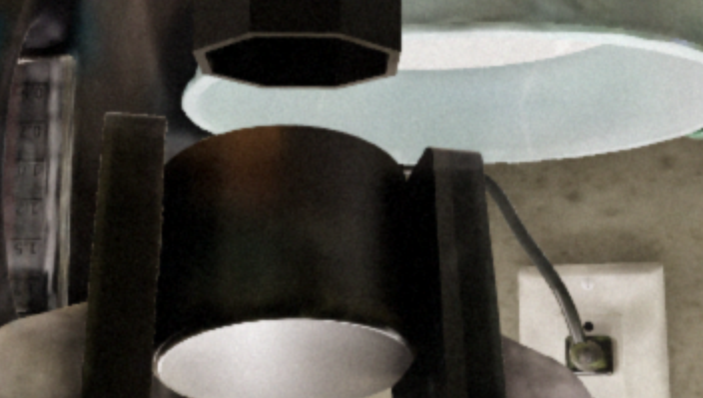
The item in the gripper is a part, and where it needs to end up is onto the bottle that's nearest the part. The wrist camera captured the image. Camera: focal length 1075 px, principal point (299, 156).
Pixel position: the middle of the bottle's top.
(297, 64)
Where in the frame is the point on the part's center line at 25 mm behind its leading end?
(283, 371)
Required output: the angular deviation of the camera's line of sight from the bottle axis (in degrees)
74°
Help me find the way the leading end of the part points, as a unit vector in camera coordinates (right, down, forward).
[-0.02, -0.85, 0.52]
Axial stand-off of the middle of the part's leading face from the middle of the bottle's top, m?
0.016 m
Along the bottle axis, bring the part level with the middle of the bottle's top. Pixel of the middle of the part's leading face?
(282, 75)
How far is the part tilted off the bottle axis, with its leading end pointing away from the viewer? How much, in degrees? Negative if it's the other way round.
20
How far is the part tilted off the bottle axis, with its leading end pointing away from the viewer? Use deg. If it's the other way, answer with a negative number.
20
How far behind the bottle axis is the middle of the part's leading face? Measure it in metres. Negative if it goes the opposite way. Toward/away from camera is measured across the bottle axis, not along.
0.006
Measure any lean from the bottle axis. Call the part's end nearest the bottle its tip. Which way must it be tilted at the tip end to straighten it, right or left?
right
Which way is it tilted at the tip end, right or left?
left
